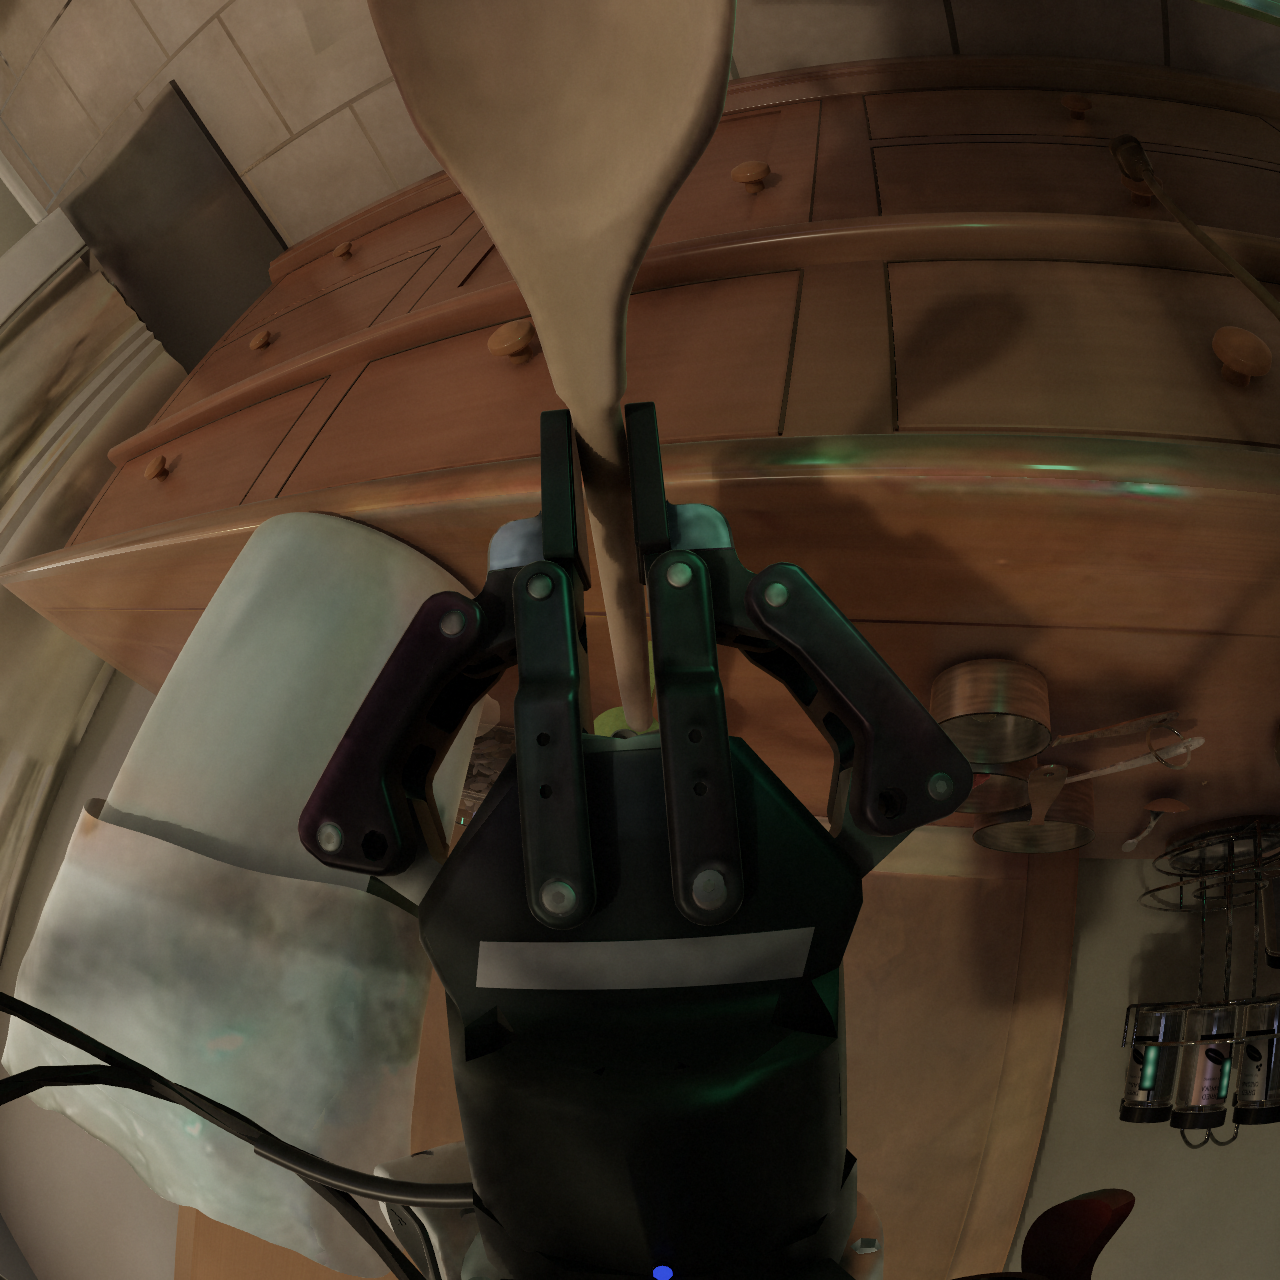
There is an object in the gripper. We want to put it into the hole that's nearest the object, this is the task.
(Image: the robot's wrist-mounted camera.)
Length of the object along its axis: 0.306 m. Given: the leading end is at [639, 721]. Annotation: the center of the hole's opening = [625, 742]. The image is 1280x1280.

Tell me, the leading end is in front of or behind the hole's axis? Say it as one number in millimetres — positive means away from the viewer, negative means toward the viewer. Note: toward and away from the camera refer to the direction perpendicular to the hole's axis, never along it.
6
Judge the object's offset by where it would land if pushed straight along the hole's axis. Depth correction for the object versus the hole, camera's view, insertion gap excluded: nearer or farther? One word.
nearer
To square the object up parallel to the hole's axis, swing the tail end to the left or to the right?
right
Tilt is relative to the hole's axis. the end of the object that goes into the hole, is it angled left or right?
right
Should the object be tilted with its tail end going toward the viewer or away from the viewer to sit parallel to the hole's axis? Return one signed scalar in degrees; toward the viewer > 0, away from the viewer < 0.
0
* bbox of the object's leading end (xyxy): [628, 711, 651, 733]
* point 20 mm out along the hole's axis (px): [624, 727]
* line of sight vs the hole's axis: 19 deg
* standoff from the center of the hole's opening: 10 mm
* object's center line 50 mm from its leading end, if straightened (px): [641, 675]
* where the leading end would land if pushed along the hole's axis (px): [639, 729]
